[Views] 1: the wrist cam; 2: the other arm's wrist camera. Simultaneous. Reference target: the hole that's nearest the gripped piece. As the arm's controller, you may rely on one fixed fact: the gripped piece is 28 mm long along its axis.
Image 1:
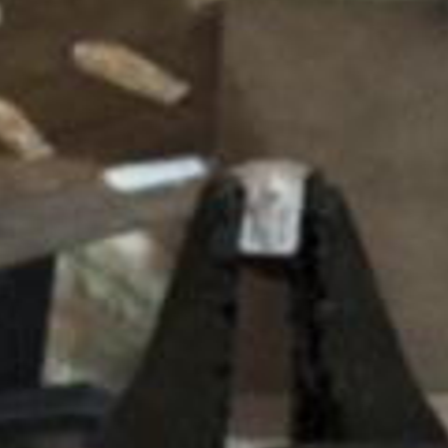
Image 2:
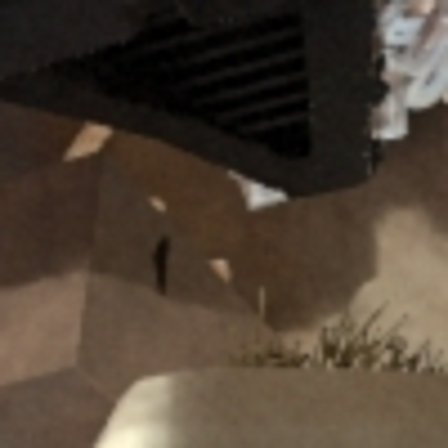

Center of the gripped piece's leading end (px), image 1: (264, 250)
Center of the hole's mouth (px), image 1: (277, 267)
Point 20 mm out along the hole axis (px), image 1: (285, 211)
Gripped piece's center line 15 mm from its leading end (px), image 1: (269, 208)
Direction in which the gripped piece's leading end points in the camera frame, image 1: [0.00, 0.46, 0.89]
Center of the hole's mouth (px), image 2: (160, 261)
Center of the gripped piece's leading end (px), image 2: (250, 191)
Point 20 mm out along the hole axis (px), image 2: (250, 236)
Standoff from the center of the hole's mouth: 24.4 mm
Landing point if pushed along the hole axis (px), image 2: (138, 223)
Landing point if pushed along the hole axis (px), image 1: (258, 315)

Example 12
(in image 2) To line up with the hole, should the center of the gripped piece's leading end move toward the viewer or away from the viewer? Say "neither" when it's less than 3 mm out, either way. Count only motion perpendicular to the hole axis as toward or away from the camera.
Away

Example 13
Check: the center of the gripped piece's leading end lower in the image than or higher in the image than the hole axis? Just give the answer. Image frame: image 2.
Higher
